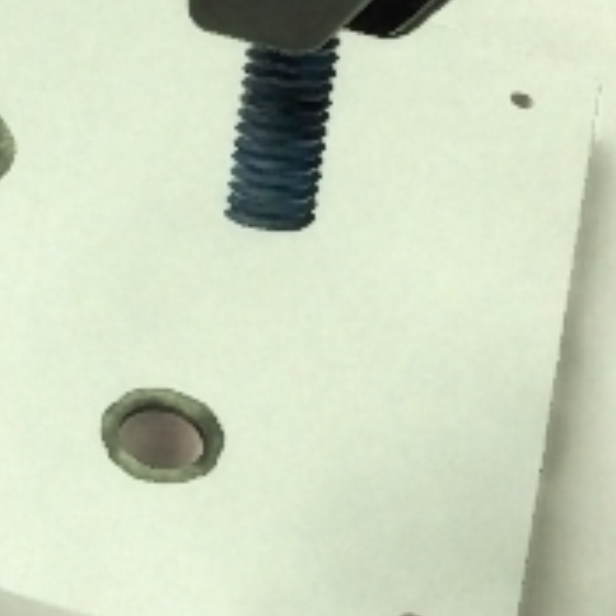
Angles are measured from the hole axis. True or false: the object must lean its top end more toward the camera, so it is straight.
True
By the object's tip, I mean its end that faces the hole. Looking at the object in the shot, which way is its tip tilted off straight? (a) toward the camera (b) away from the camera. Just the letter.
a
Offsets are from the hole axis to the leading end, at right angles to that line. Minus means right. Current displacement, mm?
-5 mm
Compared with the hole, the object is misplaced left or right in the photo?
Right
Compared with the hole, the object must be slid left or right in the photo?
Left
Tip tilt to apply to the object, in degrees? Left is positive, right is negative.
+7°
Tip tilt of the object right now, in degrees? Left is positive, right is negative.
-7°
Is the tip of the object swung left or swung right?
It's swung right.
